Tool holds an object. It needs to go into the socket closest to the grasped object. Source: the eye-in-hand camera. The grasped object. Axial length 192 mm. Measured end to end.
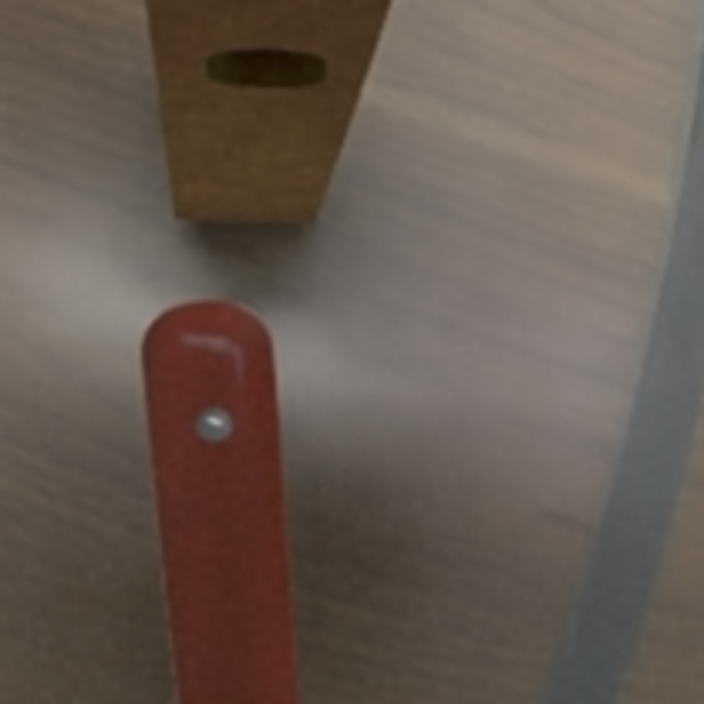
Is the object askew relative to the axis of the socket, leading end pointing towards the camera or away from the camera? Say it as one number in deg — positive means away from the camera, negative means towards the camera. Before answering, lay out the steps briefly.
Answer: If it were straight, the object would be seen about 78° from end-on
It's seen about 79° from end-on
Its back end leans 79 - 78 = 1° away from the camera, so its leading end points towards the camera
=> -1
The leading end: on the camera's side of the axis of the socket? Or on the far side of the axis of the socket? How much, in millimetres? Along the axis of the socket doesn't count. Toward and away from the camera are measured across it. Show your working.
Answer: Leading end at [203, 302], socket at [266, 68]
Gap along the axis ≈ 34.1 mm
Pushed straight in, it lands at [211, 72]
Its miss has a component of 4.3 px away from the camera
Scale that way ≈ 3.19 px/mm
Offset = 4.3 / 3.19 = 1.3 mm
=> far side, 1.3 mm
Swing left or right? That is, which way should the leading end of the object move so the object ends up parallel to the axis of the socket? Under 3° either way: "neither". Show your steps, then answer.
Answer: Leading end at [203, 302]
30 mm back along its center line: [221, 529]
If it were straight, that would be at [196, 529]
The difference has a component of 24.7 px right
At about 8.01 px/mm, that's 24.7 / 8.01 = 3.1 mm
Its back end leans asin(3.1 / 30) = 6° that way, so its leading end points left
=> right
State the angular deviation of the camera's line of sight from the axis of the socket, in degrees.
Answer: 62°
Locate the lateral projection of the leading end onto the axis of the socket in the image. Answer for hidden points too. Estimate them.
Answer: [265, 301]
